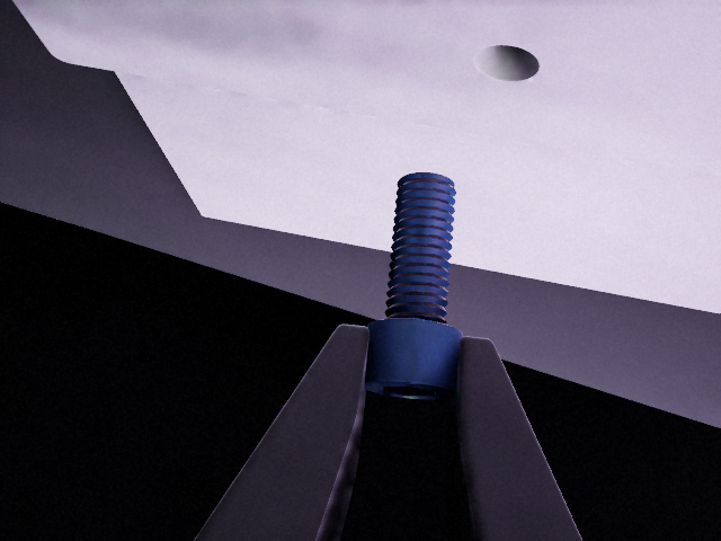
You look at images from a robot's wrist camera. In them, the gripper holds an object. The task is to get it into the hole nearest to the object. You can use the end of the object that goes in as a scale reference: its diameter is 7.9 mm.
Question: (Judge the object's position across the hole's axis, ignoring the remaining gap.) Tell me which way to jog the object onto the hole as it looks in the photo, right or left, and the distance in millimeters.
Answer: Right, 8 millimeters
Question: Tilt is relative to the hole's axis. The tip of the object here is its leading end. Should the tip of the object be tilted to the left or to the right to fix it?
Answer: The tip should be tilted to the right.
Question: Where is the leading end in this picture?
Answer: (426, 184)
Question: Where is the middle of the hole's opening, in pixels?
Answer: (506, 64)
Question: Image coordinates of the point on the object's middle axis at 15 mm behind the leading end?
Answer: (417, 292)
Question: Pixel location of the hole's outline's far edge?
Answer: (502, 81)
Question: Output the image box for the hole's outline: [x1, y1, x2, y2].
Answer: [474, 46, 538, 81]
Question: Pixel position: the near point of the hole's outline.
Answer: (510, 47)
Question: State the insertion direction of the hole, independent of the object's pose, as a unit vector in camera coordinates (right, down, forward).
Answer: [0.20, -0.94, 0.28]
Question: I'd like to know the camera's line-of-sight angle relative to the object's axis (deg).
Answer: 67
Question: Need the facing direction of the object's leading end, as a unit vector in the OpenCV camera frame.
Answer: [0.10, -0.95, 0.29]
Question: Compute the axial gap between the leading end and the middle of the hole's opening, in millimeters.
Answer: 20
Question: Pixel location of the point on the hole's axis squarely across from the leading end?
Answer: (483, 194)
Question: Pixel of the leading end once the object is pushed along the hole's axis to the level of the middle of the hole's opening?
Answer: (452, 56)
